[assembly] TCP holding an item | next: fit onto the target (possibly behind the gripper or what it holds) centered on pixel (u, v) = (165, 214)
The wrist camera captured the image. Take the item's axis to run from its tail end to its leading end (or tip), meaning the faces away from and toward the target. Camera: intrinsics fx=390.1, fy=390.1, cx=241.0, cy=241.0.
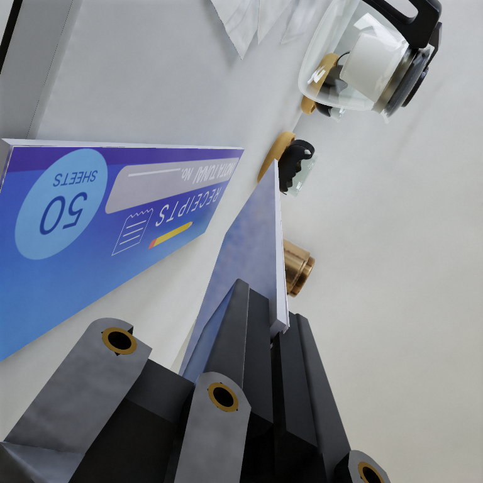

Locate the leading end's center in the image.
(236, 252)

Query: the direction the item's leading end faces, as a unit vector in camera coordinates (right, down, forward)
[-0.85, -0.52, -0.13]

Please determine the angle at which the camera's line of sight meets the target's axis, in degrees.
73.0

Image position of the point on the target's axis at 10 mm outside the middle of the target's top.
(178, 222)

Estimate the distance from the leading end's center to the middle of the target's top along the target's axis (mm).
50.8

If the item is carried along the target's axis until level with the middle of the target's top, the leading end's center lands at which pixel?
(170, 215)

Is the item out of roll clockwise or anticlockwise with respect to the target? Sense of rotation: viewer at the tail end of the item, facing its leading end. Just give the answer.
Anticlockwise

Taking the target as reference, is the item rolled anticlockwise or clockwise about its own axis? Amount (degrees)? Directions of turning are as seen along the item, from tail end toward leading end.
2.6° anticlockwise

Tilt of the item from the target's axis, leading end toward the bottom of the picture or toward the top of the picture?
Up

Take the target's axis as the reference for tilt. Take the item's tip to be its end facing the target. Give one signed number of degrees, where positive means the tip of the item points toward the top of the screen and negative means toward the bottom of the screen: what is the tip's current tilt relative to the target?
2.0

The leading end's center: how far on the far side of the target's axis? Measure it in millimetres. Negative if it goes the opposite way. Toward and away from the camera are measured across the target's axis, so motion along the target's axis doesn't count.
11.3

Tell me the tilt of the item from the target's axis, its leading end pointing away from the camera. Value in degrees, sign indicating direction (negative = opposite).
-13.0

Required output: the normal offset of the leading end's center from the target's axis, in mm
11.3
